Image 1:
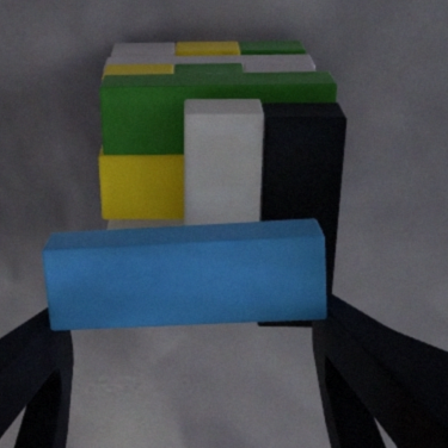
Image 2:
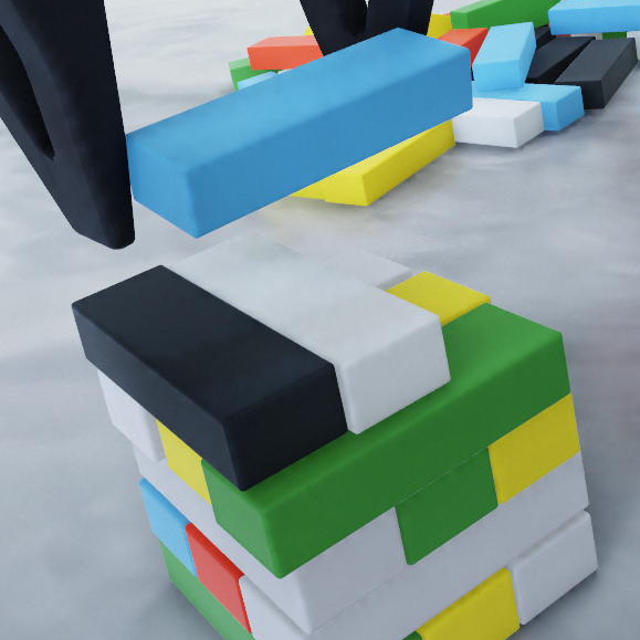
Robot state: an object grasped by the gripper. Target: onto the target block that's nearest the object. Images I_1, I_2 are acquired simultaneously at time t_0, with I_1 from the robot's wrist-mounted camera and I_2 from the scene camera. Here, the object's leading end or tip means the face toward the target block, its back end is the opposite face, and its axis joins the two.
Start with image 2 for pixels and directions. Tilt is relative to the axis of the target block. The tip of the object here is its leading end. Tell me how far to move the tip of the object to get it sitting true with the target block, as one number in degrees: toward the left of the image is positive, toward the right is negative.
-5°
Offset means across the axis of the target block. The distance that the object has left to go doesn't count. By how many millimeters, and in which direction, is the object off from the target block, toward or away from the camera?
2.8 mm toward the camera
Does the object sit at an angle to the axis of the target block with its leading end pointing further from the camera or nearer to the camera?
further
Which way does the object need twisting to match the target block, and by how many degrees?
Clockwise, 3°
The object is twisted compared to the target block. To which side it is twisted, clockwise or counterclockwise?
Counterclockwise
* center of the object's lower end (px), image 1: [184, 264]
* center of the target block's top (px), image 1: [142, 188]
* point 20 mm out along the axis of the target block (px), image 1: [136, 230]
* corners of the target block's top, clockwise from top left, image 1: [96, 155], [185, 154], [186, 220], [101, 221]
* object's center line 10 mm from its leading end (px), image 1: [183, 285]
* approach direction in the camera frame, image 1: [0.07, -0.40, 0.91]
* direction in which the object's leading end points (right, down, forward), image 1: [0.08, -0.25, 0.97]
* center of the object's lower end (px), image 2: [312, 152]
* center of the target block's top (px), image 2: [410, 306]
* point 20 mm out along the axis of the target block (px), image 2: [387, 187]
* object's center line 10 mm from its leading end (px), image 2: [304, 90]
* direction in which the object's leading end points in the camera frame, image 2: [0.10, 0.91, 0.39]
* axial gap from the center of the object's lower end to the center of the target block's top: 28.7 mm
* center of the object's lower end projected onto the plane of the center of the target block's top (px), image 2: [349, 327]
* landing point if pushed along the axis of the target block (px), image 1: [185, 199]
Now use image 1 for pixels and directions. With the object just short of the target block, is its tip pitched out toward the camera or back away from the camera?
Back away from the camera
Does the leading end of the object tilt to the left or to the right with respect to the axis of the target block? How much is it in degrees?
1° right
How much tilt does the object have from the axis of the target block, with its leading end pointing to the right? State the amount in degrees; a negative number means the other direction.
+1
